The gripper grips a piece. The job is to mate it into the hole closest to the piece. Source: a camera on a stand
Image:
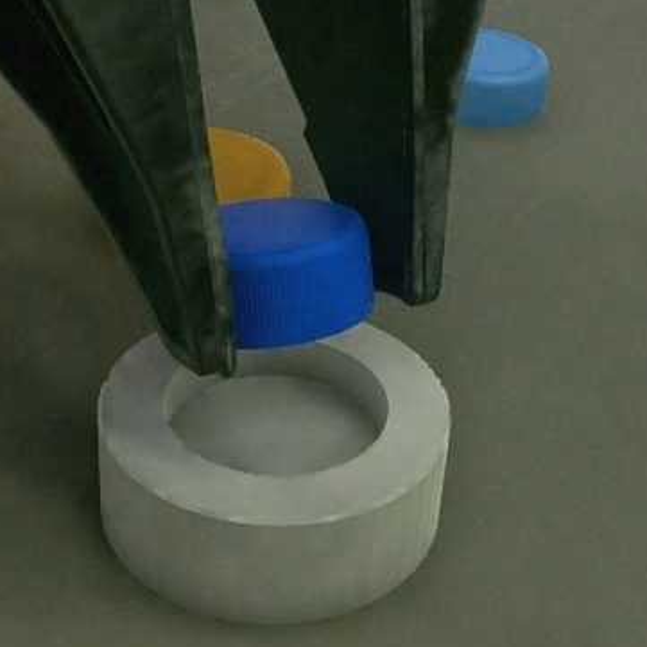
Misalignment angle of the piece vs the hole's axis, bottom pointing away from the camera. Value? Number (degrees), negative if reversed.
-14
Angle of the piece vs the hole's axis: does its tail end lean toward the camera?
no
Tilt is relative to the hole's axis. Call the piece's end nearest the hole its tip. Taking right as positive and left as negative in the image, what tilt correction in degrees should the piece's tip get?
-8°
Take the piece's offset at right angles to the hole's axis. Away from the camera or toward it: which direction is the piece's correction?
Toward the camera.
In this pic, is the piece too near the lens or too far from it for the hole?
Too far
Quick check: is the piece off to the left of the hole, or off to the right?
It's off to the left.
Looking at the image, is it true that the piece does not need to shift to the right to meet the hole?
No
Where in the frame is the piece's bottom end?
(271, 309)
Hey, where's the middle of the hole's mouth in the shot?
(276, 401)
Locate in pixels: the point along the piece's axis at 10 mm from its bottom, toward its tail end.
(265, 246)
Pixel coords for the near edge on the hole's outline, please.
(273, 475)
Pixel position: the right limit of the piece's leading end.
(375, 301)
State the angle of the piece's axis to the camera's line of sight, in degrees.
70
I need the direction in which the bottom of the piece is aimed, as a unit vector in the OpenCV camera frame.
[0.06, 0.94, 0.33]
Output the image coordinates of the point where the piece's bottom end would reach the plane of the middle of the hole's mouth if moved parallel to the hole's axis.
(267, 392)
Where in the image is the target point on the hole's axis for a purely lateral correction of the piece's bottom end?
(280, 317)
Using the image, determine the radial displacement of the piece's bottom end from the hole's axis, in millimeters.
2.6
